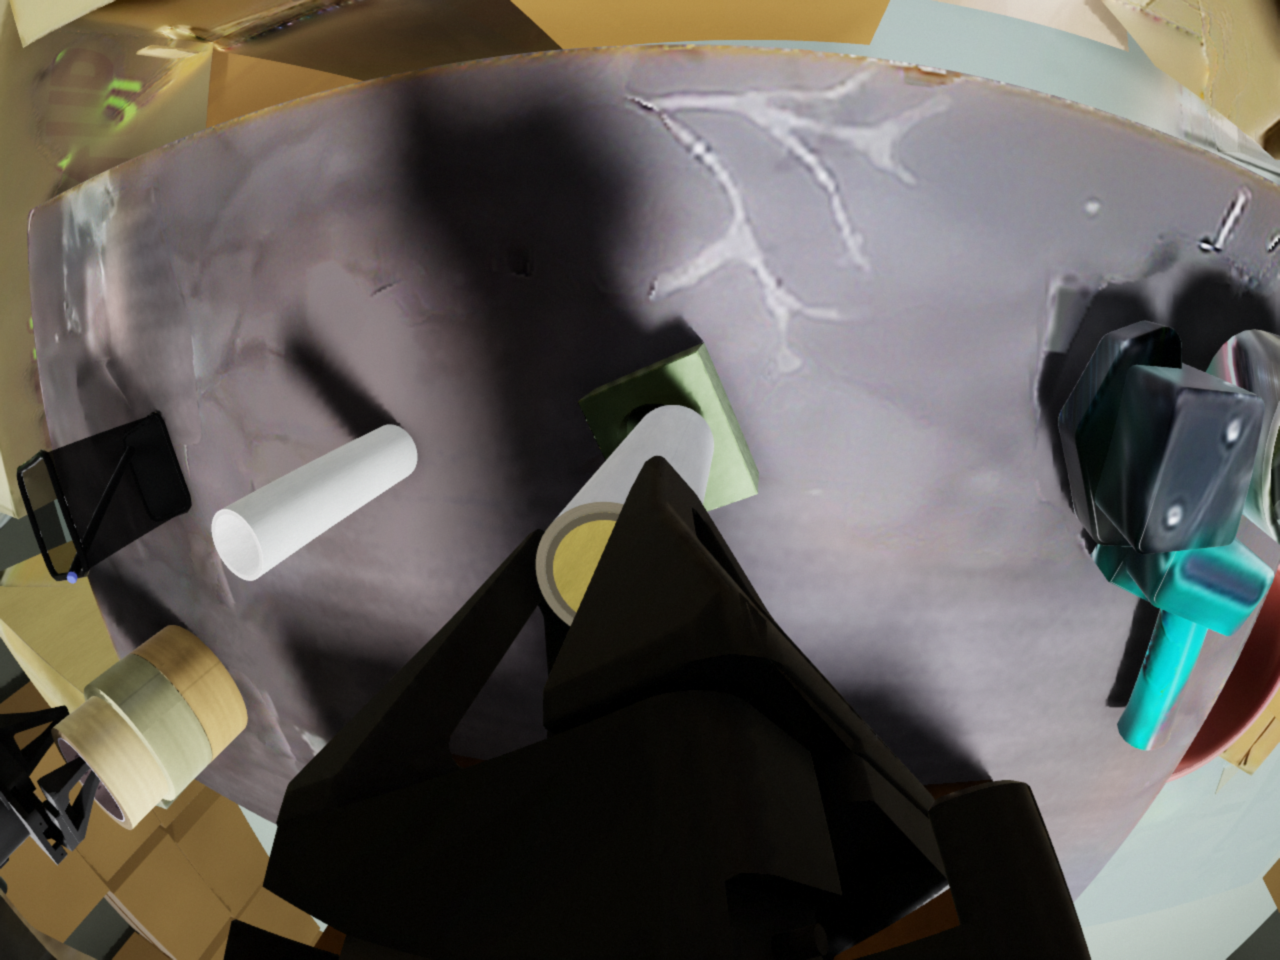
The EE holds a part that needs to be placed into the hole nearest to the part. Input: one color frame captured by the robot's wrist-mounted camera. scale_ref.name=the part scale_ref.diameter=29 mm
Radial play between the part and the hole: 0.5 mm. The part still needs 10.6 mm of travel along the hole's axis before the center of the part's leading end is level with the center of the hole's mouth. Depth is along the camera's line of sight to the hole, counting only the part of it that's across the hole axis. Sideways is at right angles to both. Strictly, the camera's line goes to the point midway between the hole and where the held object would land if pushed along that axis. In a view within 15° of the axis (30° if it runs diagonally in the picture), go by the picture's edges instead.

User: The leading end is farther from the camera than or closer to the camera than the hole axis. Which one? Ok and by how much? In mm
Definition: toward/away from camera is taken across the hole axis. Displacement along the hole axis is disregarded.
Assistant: closer, 6.3 mm
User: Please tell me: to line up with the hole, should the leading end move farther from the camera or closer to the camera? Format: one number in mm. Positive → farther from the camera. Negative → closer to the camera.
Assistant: 6.3
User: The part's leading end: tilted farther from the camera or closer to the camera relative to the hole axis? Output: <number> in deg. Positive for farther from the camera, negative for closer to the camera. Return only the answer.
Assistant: 4.5
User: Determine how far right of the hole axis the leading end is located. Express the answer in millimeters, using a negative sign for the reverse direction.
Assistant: 6.3
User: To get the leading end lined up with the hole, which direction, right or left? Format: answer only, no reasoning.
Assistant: left
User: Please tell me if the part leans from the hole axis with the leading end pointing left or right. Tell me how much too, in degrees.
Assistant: 0.0 degrees
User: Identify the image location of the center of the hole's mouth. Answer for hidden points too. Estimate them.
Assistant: (655, 442)
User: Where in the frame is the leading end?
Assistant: (673, 444)
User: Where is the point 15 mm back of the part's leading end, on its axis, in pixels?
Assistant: (668, 454)
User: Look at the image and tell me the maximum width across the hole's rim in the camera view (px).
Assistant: 79 px
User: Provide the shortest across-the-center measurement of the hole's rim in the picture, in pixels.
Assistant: 74 px
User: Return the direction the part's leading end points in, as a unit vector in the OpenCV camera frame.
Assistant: [0.16, -0.28, 0.95]
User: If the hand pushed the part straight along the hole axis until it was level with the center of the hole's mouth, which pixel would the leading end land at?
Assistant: (677, 436)
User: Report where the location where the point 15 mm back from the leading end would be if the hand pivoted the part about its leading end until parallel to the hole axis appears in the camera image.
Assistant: (667, 457)
